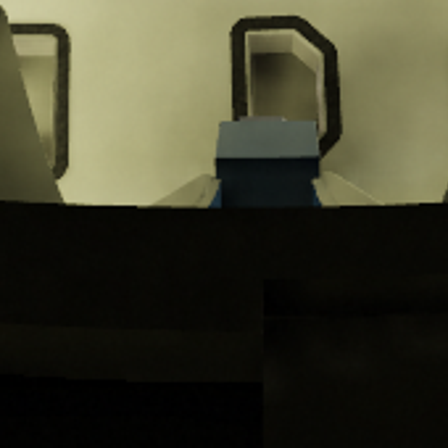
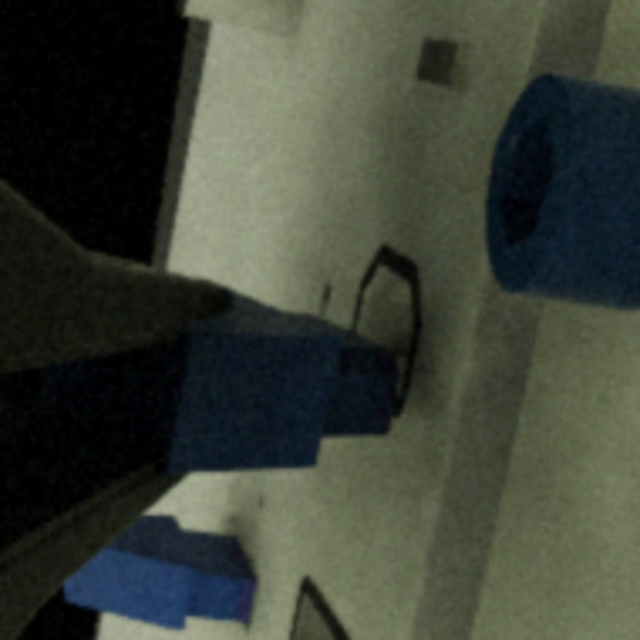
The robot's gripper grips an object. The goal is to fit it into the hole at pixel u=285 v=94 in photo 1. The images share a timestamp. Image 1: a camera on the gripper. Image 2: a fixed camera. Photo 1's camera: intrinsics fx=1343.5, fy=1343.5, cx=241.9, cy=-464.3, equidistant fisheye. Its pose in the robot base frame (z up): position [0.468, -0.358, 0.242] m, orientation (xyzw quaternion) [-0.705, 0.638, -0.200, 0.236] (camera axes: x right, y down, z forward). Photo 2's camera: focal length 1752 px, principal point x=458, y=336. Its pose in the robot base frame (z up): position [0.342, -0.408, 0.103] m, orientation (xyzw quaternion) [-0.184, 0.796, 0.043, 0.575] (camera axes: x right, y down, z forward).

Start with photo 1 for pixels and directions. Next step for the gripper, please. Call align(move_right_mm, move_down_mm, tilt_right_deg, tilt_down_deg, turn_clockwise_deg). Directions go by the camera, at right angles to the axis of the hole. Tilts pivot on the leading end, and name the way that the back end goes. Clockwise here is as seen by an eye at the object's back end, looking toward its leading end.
align(2.5, -12.9, 0, -26, 0)
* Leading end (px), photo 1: x=268, y=173
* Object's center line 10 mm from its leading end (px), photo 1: x=268, y=196
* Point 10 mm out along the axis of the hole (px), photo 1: x=286, y=79
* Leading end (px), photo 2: x=341, y=369
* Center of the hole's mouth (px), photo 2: x=384, y=325
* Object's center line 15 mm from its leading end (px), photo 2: x=217, y=369
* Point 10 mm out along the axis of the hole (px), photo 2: x=293, y=310
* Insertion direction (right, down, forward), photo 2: [0.93, 0.14, 0.33]
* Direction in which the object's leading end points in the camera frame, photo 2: [0.71, 0.02, 0.71]
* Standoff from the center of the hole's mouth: 7.3 mm
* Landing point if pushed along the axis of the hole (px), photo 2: x=412, y=380
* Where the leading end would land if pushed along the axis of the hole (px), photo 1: x=268, y=181

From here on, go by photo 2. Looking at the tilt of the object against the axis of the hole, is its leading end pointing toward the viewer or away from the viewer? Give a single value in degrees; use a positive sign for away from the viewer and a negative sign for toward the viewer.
26

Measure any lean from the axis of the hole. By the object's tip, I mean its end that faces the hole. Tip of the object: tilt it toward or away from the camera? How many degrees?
Toward, 26°
